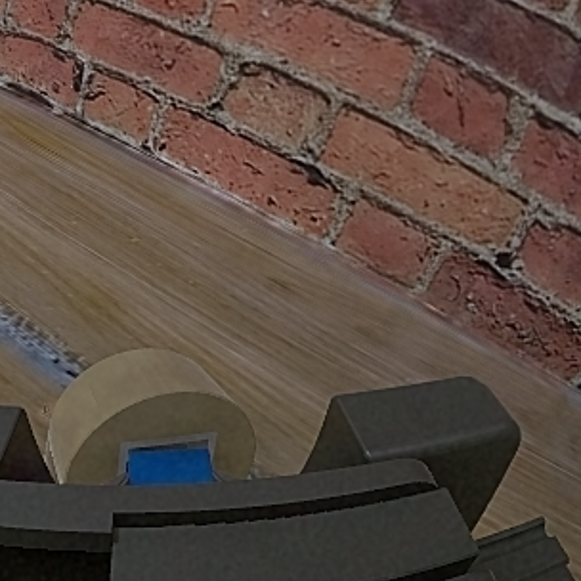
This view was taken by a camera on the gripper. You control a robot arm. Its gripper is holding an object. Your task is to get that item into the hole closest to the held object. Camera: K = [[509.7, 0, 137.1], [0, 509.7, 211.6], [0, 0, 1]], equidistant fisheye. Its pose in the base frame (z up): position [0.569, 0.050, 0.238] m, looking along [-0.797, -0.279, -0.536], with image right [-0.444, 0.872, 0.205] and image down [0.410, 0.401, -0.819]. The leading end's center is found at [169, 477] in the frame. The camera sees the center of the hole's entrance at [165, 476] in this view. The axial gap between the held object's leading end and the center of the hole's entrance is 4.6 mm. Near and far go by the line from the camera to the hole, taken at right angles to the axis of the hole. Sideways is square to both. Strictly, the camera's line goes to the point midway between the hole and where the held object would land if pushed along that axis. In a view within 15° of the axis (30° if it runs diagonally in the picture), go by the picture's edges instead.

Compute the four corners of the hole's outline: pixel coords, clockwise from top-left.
[128, 448], [209, 439], [197, 500], [121, 512]
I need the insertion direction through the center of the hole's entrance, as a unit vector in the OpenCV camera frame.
[-0.29, -0.17, 0.94]
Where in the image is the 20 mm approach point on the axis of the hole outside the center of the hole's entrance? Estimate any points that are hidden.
[187, 514]
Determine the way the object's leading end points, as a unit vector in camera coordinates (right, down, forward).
[0.01, -0.23, 0.97]
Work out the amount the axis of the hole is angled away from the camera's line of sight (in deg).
44.0°
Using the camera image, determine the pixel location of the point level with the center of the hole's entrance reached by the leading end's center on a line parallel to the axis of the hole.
[164, 469]
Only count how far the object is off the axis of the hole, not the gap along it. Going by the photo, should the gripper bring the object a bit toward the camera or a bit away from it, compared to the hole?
A bit away from the camera, 3 mm.
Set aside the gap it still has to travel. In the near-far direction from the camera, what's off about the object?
It's too near the camera.
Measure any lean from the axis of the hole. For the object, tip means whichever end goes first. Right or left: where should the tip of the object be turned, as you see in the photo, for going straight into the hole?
left
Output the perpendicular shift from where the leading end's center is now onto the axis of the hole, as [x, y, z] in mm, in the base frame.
[0.8, 1.3, -3.1]
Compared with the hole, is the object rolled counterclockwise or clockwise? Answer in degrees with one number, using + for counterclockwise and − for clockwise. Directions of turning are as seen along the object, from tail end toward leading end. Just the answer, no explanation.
8.6
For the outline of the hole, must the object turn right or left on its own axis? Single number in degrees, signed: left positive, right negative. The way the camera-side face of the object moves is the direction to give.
-8.6
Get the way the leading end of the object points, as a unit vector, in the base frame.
[-0.88, -0.35, -0.33]
